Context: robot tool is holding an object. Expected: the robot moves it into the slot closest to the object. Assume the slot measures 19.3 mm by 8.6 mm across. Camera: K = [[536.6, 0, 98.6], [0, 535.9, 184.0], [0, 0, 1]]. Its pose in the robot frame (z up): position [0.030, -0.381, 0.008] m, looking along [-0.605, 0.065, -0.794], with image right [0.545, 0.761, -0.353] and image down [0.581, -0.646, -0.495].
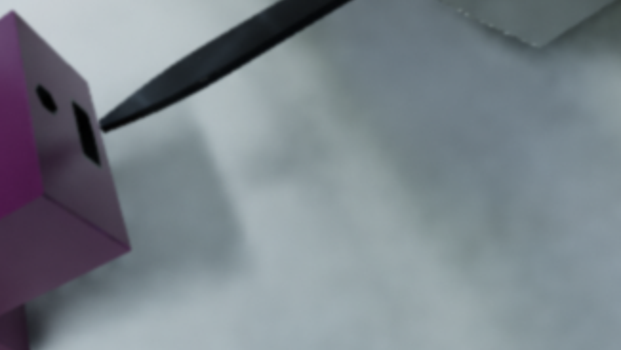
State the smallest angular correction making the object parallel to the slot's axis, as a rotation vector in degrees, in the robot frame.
[-1, 0, 1]
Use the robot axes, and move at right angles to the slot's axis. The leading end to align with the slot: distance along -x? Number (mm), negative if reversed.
0
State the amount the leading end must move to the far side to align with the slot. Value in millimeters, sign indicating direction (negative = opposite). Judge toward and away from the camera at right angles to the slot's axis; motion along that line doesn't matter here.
0
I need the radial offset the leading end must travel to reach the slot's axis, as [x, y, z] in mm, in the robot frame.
[-0.4, 0.1, 0.4]
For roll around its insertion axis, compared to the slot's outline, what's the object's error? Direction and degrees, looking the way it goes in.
Clockwise 12.7°
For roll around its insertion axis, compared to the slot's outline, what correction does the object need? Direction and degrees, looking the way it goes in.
Counterclockwise 12.7°
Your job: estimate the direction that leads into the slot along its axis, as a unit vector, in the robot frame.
[-0.39, -0.89, -0.22]
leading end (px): (101, 127)
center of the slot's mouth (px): (86, 133)
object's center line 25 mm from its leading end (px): (185, 77)
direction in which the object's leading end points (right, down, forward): [-0.81, 0.45, 0.38]
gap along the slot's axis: 4 mm
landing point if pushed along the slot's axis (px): (87, 135)
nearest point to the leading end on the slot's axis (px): (100, 125)
